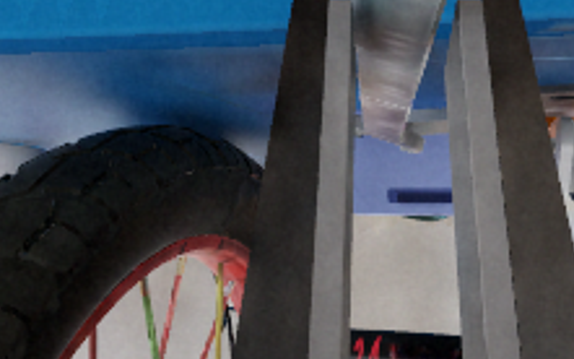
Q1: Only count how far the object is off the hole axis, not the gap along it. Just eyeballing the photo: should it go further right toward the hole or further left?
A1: It should go further right.
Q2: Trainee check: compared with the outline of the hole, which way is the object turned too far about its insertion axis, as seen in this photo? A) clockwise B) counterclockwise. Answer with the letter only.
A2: A
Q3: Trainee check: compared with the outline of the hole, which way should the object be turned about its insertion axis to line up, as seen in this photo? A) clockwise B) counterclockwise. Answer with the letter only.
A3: B
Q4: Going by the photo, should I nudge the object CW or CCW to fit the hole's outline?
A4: Nudge it 17° CCW.
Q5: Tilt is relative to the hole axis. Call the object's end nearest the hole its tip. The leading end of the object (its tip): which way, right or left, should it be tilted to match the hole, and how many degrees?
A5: Right, 8°
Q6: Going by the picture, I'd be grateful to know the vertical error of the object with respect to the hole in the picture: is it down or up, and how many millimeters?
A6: Up, 18.2 mm
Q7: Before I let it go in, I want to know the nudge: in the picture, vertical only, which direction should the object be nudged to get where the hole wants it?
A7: Down
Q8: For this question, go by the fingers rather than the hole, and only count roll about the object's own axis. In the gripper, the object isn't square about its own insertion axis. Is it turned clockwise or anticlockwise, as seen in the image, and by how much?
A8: clockwise, 17°
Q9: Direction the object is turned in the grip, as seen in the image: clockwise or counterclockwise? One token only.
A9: clockwise
